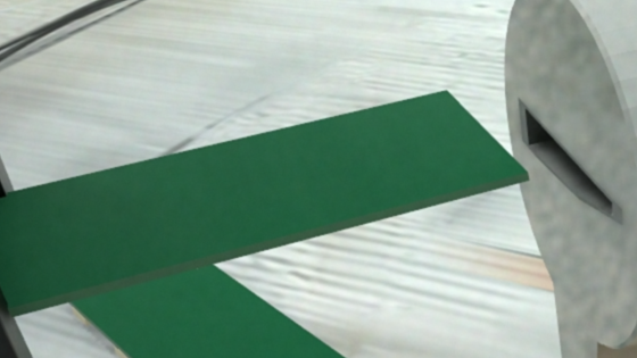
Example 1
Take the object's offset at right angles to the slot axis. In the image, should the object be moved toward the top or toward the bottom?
Bottom
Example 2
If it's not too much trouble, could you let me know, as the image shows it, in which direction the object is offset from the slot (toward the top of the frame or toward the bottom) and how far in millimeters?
Toward the top of the frame, 7.1 mm
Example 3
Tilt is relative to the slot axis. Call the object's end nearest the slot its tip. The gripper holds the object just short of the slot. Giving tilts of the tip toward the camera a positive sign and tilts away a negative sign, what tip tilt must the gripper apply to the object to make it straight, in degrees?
+3°
